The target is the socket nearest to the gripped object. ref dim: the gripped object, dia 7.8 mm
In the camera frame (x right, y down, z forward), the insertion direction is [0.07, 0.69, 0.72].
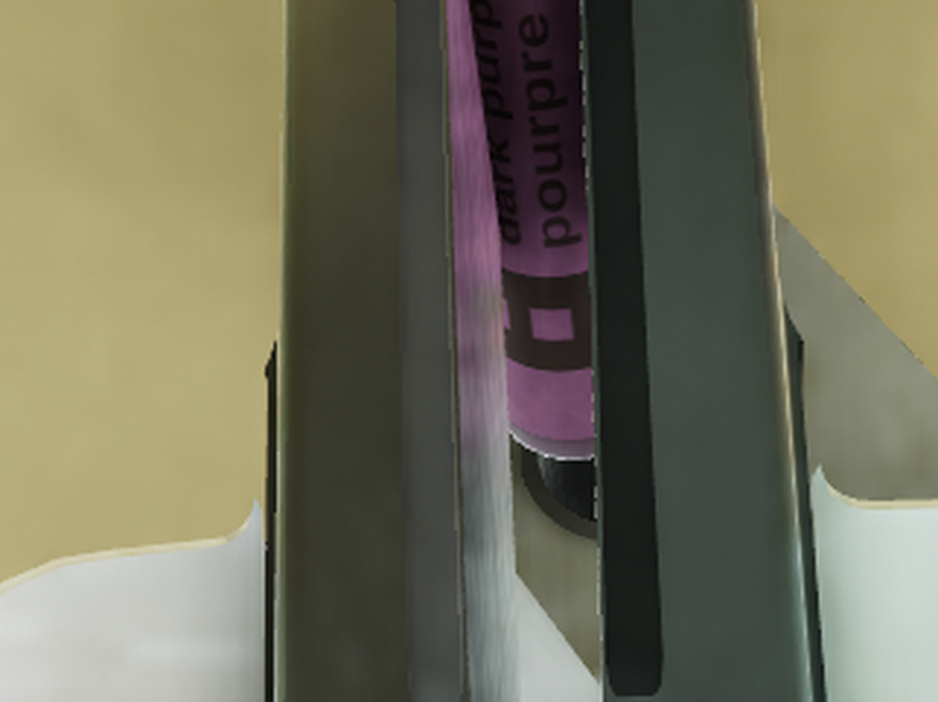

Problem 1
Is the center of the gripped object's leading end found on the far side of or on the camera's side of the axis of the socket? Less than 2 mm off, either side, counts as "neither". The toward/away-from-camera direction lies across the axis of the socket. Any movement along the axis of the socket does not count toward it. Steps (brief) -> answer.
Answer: Leading end at (576, 406), socket at (618, 452)
Gap along the axis ≈ 12.1 mm
Pushed straight in, it lands at (586, 530)
Its miss has a component of 75.4 px towards the camera
Scale that way ≈ 17.03 px/mm
Offset = 75.4 / 17.03 = 4.4 mm
=> Camera's side

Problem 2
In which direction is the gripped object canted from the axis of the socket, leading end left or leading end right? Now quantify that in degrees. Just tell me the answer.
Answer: 1 degree right

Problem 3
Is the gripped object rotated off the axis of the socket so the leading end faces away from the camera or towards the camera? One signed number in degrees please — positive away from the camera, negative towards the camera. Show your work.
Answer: If it were straight, the gripped object would be seen about 32° from end-on
It's seen about 42° from end-on
Its rear end leans 42 - 32 = 10° away from the camera, so its leading end points towards the camera
=> -10

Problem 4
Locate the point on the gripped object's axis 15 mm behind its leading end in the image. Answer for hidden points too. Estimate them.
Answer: (550, 177)

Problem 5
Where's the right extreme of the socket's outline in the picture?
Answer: (698, 447)

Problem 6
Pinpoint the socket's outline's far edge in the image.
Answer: (612, 383)

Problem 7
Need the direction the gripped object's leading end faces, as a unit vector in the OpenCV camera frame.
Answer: [0.10, 0.81, 0.58]

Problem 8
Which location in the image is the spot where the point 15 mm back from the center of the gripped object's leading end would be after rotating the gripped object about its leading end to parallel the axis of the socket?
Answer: (561, 224)
